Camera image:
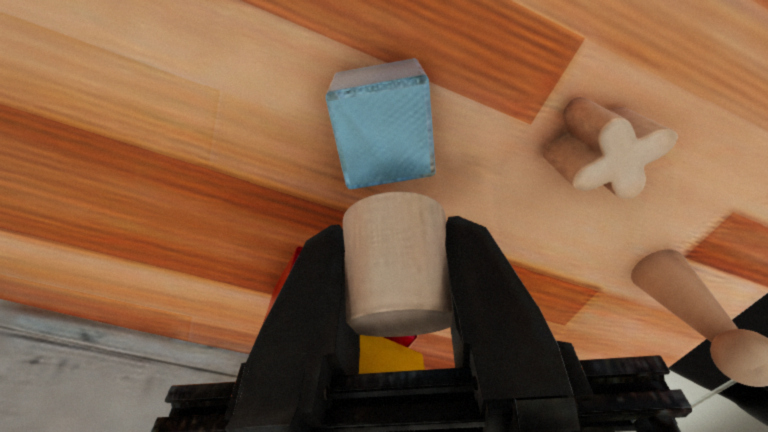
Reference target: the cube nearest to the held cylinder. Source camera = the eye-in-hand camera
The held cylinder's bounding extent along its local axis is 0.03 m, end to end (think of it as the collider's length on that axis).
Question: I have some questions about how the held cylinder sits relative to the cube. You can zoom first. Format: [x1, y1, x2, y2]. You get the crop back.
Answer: [170, 32, 570, 432]
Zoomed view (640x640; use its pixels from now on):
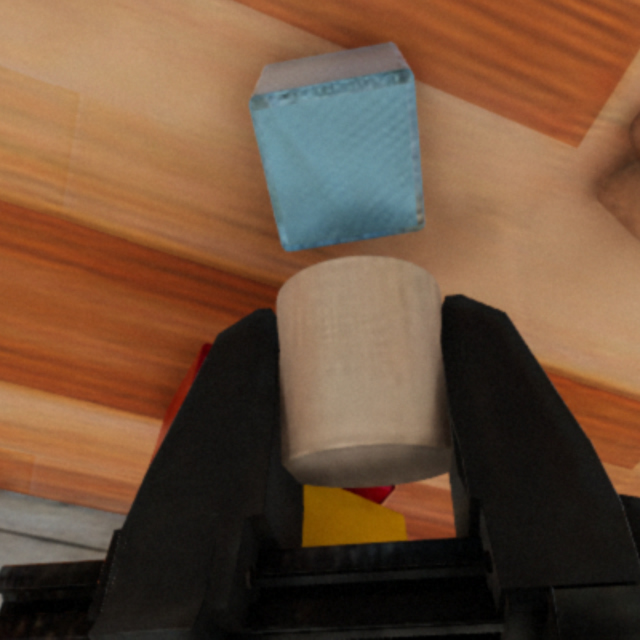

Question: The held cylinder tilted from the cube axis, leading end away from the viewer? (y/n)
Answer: No

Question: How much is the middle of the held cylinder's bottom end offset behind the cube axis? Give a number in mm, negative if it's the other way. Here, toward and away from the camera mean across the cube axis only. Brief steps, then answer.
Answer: Leading end at (358, 298), cube at (342, 171)
Gap along the axis ≈ 14.2 mm
Pushed straight on, it lands at (353, 259)
Its miss has a component of 88.7 px away from the viewer
Scale that way ≈ 4.76 px/mm
Offset = 88.7 / 4.76 = 18.6 mm
=> 18.6
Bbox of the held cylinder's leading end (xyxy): [276, 253, 439, 333]
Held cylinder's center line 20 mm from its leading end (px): (365, 406)
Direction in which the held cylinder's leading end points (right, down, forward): [-0.05, -0.87, 0.49]
